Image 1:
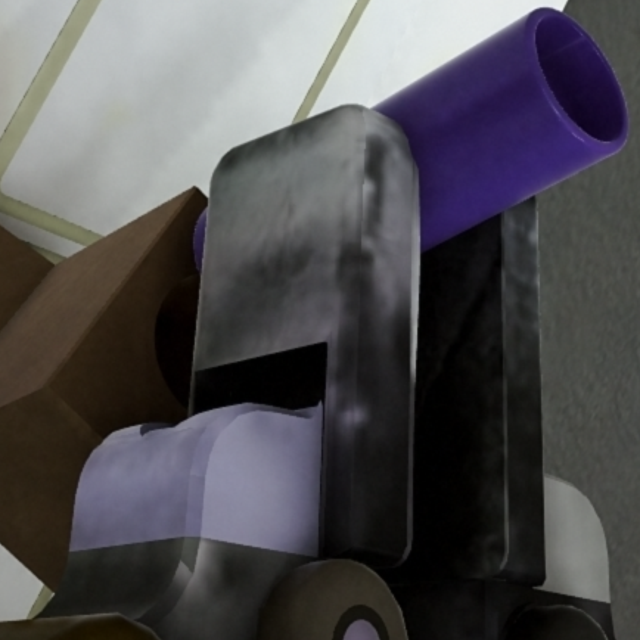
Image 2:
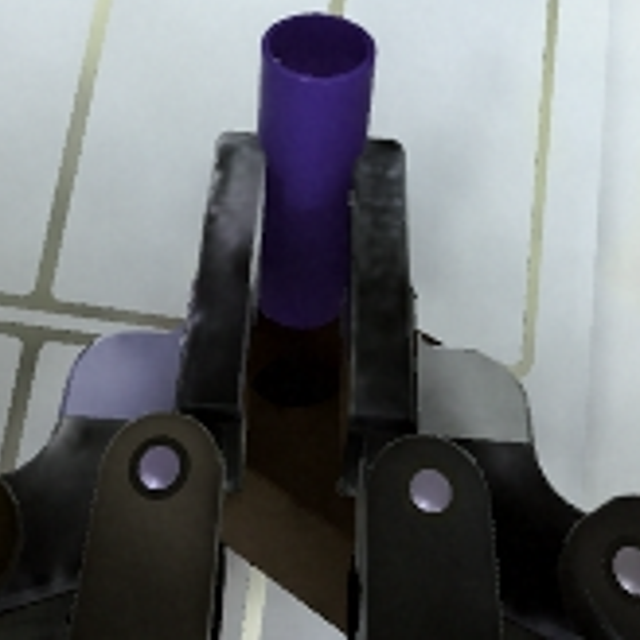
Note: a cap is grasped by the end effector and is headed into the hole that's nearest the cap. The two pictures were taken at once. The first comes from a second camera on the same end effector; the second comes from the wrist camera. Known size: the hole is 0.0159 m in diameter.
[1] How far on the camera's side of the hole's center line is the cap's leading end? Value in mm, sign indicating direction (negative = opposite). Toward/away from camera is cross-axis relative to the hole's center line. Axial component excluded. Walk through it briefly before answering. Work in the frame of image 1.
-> Image 1: leading end at (246, 263), hole at (219, 347)
Image 2: leading end at (300, 287), hole at (296, 353)
Let g be the gap along the axis, d the offset away from image 1's camera, and s the offset downward in image 1
s ≈ -6.7 mm
In image 1 it looks 5.8 mm out along the axis: 0.63 g + 0.77 d + 0.03 s = 5.8
In image 2 it looks 1.0 mm across the axis (right is positive): 0.89 d + 0.47 s = 1.0
Solving: g = 3.8 mm, d = 4.7 mm
=> -4.7
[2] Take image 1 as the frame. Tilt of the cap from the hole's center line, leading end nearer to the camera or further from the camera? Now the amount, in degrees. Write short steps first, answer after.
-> If it were straight, the cap would be seen about 42° from end-on
It's seen about 48° from end-on
Its back end leans 48 - 42 = 6° further from the camera, so its leading end points nearer to the camera
=> 6° nearer
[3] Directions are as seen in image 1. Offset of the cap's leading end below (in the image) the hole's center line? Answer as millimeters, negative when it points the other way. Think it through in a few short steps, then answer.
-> Leading end at (246, 263), hole at (219, 347)
Gap along the axis ≈ 3.8 mm
Pushed straight in, it lands at (224, 274)
Its miss has a component of 64.3 px toward the top of the picture
Scale that way ≈ 9.55 px/mm
Offset = 64.3 / 9.55 = 6.7 mm
=> -6.7
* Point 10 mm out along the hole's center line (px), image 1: (279, 322)
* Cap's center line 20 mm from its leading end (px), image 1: (382, 187)
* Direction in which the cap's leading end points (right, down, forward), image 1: [-0.71, 0.45, 0.54]
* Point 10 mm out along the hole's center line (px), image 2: (294, 312)
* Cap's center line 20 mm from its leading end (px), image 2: (308, 186)
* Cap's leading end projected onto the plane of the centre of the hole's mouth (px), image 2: (301, 302)
